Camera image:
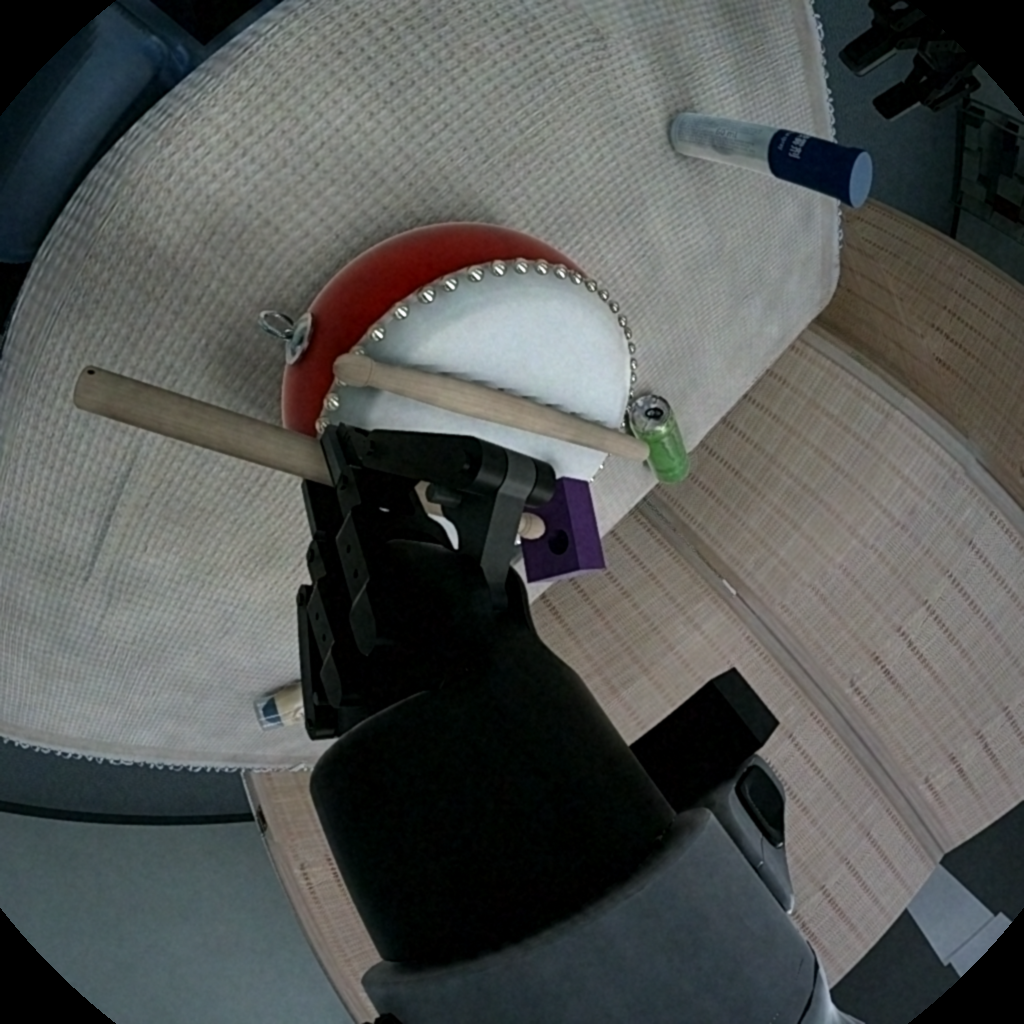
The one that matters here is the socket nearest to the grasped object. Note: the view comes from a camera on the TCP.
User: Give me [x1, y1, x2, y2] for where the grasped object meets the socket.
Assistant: [510, 490, 610, 590]
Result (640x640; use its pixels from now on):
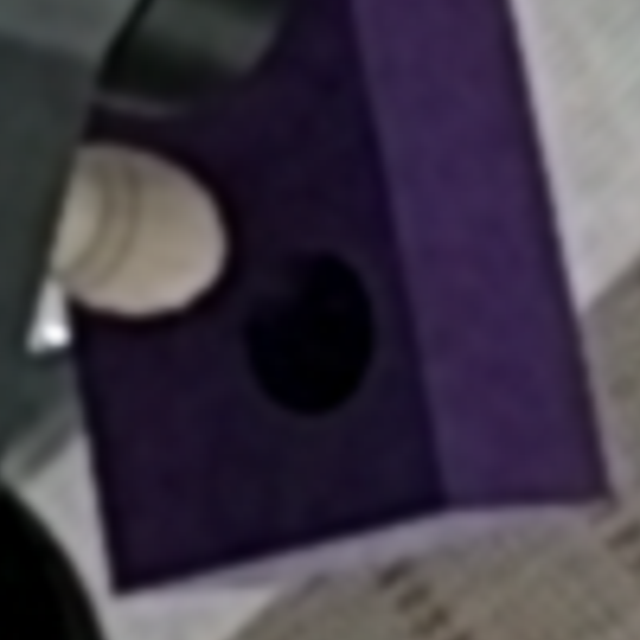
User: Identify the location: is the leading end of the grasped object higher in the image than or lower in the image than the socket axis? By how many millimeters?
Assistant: 7 mm higher
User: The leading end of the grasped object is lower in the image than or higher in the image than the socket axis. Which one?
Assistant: higher
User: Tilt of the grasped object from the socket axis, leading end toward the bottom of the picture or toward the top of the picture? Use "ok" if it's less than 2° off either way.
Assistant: down
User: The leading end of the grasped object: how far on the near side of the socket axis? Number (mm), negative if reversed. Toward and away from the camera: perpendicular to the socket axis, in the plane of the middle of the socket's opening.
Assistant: +4
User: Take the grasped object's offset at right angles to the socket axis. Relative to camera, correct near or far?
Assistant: Far
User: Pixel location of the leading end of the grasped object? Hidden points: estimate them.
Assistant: (203, 255)
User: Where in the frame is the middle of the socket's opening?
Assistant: (308, 331)
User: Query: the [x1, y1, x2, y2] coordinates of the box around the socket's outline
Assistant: [245, 248, 373, 414]
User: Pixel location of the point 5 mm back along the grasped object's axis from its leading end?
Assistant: (161, 242)
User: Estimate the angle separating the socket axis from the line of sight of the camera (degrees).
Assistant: 40
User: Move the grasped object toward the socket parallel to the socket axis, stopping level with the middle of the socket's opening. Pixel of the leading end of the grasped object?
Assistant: (341, 261)
